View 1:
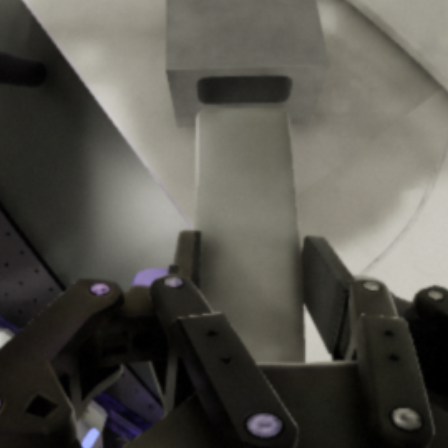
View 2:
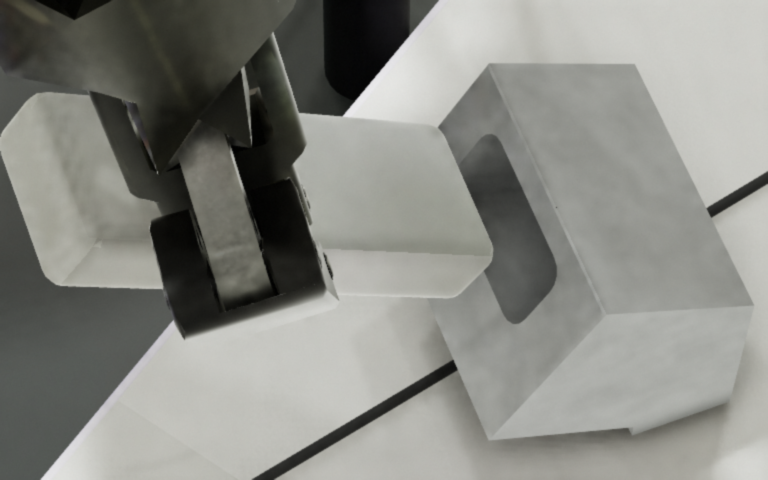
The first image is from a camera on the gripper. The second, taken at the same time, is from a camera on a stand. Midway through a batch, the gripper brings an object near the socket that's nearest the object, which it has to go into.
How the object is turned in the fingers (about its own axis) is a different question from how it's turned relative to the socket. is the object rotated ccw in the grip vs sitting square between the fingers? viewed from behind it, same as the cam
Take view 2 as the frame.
yes

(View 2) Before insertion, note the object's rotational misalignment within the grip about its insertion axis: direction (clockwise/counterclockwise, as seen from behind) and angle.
Counterclockwise, 6.9°

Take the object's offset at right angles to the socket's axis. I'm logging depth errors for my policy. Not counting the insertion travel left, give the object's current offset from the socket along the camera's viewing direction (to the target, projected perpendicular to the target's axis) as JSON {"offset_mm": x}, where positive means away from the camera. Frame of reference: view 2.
{"offset_mm": -2.6}

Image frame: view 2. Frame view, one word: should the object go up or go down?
down

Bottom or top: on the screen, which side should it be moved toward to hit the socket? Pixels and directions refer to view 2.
bottom

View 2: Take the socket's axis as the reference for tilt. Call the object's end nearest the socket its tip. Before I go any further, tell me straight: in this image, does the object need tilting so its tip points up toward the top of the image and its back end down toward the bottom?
Yes

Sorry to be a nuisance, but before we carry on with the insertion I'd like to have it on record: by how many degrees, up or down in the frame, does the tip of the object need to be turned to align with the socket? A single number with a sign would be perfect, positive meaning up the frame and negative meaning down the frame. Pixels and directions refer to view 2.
+3.9°

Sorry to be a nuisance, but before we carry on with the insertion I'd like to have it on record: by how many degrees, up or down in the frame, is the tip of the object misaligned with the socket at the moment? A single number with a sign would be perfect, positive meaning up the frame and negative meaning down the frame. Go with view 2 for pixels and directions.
-3.9°

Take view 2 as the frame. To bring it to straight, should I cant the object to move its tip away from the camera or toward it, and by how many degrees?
Tip toward the camera, 4.7°
